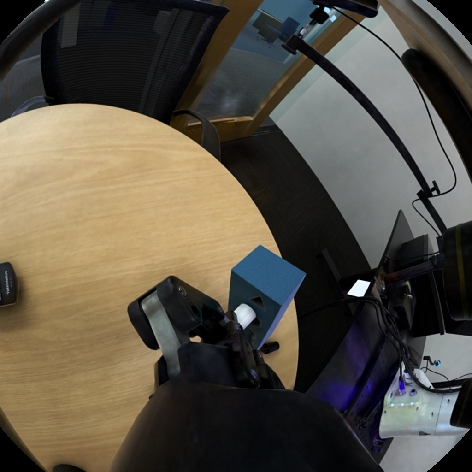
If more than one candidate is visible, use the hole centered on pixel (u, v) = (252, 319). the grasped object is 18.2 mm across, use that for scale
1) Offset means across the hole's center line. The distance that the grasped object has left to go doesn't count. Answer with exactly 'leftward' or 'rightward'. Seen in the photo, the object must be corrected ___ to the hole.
rightward

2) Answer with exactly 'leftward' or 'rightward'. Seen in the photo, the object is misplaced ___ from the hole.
leftward

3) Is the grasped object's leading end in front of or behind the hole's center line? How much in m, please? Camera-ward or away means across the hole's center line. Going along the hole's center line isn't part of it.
Hard to tell from this view: probably between 0.0190 m in front and 0.0080 m in front. A closer look or another angle would help.

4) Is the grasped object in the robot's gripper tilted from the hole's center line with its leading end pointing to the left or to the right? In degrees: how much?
0°

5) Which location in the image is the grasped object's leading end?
(248, 310)

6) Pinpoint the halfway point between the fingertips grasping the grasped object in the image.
(231, 327)

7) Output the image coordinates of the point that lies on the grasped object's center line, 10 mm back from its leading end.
(241, 317)

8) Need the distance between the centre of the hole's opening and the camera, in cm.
20.9 cm

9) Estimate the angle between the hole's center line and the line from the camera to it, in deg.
66°

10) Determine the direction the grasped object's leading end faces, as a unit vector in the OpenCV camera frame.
[0.66, -0.49, 0.58]

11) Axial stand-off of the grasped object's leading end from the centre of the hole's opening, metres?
0.0015 m

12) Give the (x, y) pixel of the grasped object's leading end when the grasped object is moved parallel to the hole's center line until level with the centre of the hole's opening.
(249, 309)
